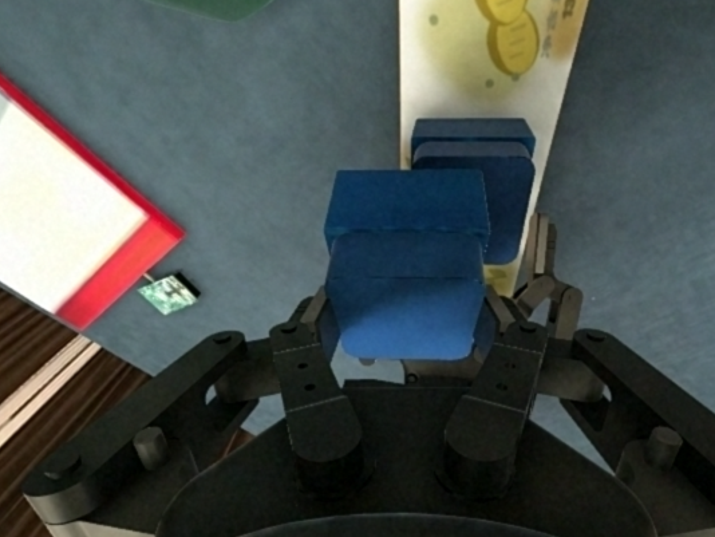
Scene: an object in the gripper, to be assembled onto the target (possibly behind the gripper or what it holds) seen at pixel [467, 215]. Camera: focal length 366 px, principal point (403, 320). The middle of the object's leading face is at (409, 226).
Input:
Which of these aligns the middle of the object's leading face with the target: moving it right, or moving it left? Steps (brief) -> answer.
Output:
Leading end at (409, 226), target at (467, 215)
Gap along the axis ≈ 10.8 mm
Pushed straight on, it lands at (411, 217)
Its miss has a component of 56.5 px left
Scale that way ≈ 1.92 px/mm
Offset = 56.5 / 1.92 = 29.4 mm
Final answer: Right
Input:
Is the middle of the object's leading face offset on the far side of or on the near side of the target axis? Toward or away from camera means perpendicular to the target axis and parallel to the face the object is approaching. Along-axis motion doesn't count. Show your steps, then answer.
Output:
Leading end at (409, 226), target at (467, 215)
Gap along the axis ≈ 10.8 mm
Pushed straight on, it lands at (411, 217)
Its miss has a component of 3.8 px to the far side
Scale that way ≈ 1.8 px/mm
Offset = 3.8 / 1.8 = 2.1 mm
Final answer: Far side
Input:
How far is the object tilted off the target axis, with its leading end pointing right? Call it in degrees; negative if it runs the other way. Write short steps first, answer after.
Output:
Leading end at (409, 226)
50 mm back along its center line: (406, 306)
If it were straight, that would be at (398, 285)
The difference has a component of 7.8 px right
At about 2.4 px/mm, that's 7.8 / 2.4 = 3.2 mm
Its back end leans asin(3.2 / 50) = 4° that way, so its leading end points left
Final answer: -4
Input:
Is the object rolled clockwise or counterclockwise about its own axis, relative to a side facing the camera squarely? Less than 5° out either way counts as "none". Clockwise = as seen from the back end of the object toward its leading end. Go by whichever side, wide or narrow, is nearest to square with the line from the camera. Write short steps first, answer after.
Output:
Across its leading end, its midline runs from (346, 226) to (472, 227)
Square to the camera, that would run from (346, 224) to (472, 228)
So it's rolled about 2° counterclockwise
Final answer: none
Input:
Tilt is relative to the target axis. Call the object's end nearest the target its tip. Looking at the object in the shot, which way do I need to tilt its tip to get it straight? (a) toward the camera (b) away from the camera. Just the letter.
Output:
b
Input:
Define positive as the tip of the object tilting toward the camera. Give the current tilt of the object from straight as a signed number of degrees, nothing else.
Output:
14
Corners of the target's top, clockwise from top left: (409, 155), (539, 156), (516, 266), (411, 262)
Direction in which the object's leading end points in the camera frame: [0.03, -0.83, 0.56]
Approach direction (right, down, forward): [0.10, -0.66, 0.75]
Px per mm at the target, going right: 2.0
